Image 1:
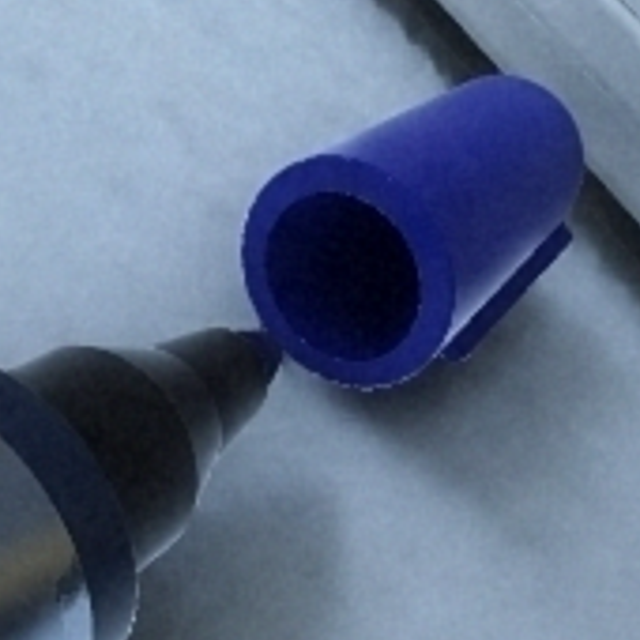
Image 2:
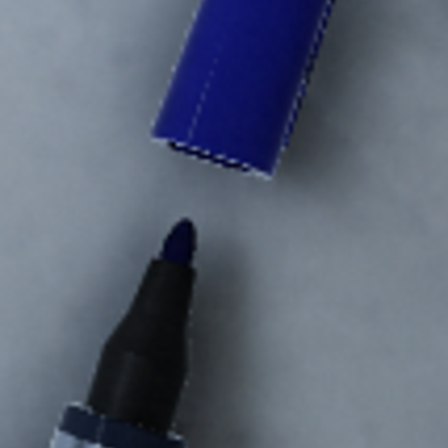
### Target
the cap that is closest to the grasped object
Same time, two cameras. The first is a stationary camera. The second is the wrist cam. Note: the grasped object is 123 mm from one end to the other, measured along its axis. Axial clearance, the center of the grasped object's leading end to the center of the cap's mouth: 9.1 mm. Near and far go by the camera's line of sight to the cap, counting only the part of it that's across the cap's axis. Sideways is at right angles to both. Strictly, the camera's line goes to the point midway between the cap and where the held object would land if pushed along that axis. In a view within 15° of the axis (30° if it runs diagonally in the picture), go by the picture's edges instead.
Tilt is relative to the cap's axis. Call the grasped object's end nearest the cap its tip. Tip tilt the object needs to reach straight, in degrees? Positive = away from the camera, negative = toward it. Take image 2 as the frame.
-7°

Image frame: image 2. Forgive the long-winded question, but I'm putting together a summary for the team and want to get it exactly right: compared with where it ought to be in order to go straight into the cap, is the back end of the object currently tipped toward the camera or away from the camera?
Toward

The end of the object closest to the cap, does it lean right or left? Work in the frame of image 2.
It leans left.

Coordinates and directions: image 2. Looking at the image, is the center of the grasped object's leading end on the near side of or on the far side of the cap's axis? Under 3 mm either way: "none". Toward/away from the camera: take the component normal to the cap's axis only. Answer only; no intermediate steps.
none
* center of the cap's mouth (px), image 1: x=339, y=279
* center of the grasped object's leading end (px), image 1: x=272, y=344
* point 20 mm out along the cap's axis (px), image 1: x=188, y=389
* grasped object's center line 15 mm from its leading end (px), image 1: x=158, y=417
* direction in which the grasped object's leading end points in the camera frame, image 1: [0.47, -0.40, 0.78]
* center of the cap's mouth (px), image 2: x=209, y=157
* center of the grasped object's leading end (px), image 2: x=188, y=218
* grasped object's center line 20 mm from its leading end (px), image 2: x=147, y=351
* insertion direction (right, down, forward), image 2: [0.32, -0.95, -0.05]
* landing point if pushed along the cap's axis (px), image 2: x=209, y=158
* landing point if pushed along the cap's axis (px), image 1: x=334, y=298
